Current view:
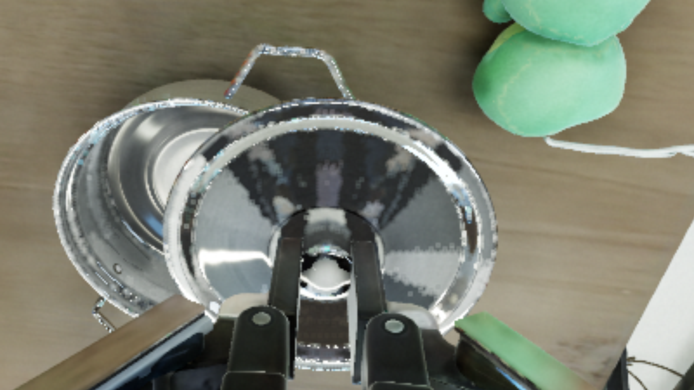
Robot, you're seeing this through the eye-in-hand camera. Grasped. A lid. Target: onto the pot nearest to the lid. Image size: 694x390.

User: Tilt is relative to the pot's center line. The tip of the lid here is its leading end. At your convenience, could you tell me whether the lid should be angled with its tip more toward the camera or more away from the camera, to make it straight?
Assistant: Toward
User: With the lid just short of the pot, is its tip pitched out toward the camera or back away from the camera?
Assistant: Back away from the camera
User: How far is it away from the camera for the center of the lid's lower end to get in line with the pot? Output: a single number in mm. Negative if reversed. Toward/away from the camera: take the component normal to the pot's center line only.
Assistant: 14
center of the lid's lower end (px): (326, 248)
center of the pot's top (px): (202, 235)
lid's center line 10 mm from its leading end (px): (325, 269)
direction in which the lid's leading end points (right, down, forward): [0.07, -0.48, 0.87]
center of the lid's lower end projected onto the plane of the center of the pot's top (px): (327, 223)
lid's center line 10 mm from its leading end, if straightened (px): (325, 270)
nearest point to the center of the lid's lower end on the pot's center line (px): (194, 259)
